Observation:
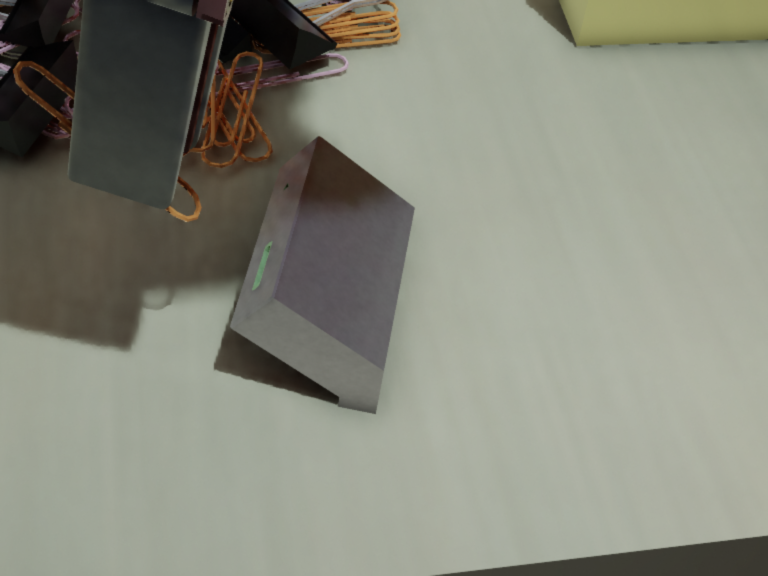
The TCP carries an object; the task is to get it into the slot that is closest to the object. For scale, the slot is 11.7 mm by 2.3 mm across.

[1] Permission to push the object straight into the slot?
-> Not yet. Swing the object's back end 4 degrees down in the image, pivoting on its leading end. Twist it 4 degrees clockwise, as seen from its back end. Move the object 1.5 mm down in the image and 0.6 mm away from the camera. Then push it straight in.
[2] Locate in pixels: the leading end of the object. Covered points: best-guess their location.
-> [199, 214]
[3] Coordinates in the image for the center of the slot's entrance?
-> [262, 265]
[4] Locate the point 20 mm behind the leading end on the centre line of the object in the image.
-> [124, 155]
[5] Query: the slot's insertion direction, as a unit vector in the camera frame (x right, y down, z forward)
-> [0.74, 0.52, 0.42]
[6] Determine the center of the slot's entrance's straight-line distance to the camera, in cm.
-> 24.6 cm
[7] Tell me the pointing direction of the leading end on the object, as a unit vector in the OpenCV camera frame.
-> [0.69, 0.58, 0.43]
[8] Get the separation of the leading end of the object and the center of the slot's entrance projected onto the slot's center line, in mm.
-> 18.3
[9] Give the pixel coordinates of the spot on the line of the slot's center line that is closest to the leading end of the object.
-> [194, 219]
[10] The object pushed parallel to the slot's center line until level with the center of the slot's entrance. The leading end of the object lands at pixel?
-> [266, 260]
